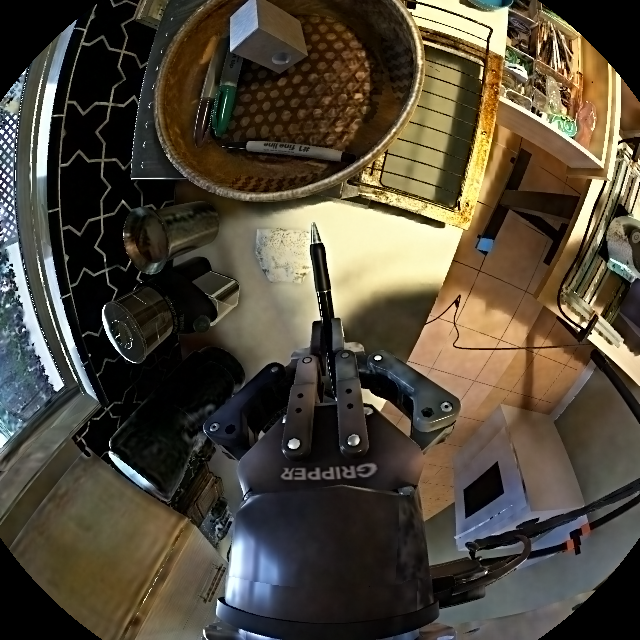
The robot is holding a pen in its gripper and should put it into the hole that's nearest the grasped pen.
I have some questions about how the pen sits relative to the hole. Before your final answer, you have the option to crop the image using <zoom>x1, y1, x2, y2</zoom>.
<zoom>100, 0, 460, 360</zoom>
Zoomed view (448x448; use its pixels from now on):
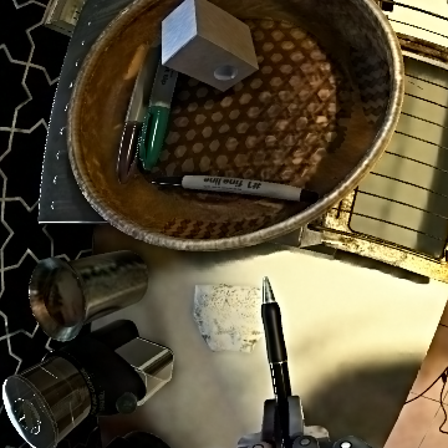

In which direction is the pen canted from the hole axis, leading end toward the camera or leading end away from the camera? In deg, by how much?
toward, 5°

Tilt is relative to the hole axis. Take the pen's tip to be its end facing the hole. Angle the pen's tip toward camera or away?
away

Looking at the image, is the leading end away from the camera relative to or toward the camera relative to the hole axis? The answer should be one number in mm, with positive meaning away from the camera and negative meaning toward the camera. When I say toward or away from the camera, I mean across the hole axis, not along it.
3.4

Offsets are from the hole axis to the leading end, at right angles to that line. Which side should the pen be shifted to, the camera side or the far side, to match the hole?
The camera side, 3.4 mm.

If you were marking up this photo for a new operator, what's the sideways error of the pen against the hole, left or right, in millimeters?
Right, 4.6 mm

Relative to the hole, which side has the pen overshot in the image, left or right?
Right
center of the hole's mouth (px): [225, 72]
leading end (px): [265, 276]
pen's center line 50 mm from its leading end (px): [278, 364]
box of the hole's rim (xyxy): [213, 65, 237, 80]
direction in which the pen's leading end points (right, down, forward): [-0.15, -0.95, -0.26]
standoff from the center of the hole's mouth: 154.0 mm
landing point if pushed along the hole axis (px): [233, 74]
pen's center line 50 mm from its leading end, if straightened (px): [278, 365]
